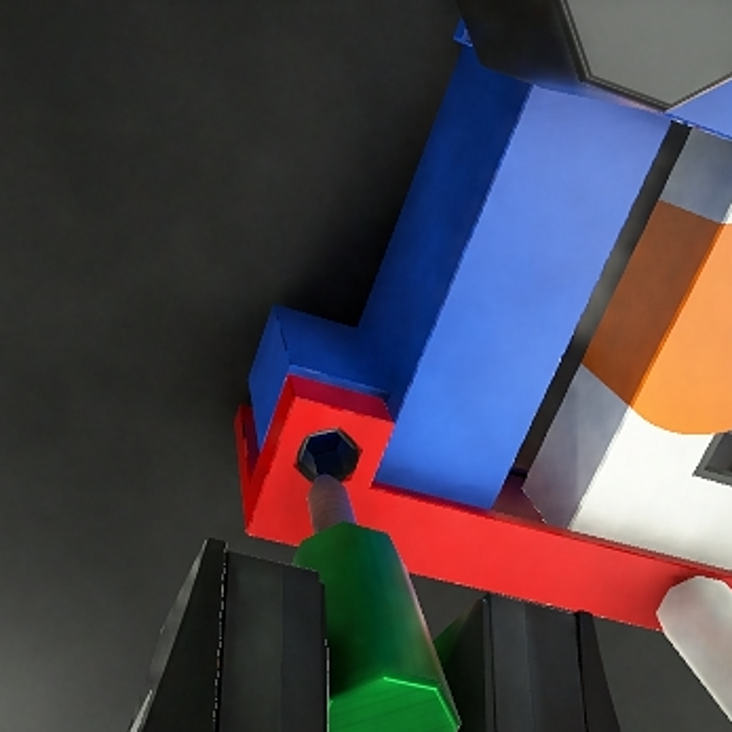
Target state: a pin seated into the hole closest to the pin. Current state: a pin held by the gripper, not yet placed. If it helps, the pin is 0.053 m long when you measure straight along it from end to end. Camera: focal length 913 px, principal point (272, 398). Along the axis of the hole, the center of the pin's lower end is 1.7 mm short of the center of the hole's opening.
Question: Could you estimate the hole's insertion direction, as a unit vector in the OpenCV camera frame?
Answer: [-0.08, -0.39, 0.92]
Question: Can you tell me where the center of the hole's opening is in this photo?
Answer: (328, 457)
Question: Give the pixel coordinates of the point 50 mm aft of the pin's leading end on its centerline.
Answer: (380, 715)
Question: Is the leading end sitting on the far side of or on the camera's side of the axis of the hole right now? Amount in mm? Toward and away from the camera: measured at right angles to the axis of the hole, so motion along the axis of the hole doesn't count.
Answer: Far side, 3 mm
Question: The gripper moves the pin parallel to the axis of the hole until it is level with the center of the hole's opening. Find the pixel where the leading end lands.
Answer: (322, 476)
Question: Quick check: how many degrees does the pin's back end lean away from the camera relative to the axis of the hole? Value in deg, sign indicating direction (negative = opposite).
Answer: -1
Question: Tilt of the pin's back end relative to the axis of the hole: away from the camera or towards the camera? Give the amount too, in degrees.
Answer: Towards, 1 deg
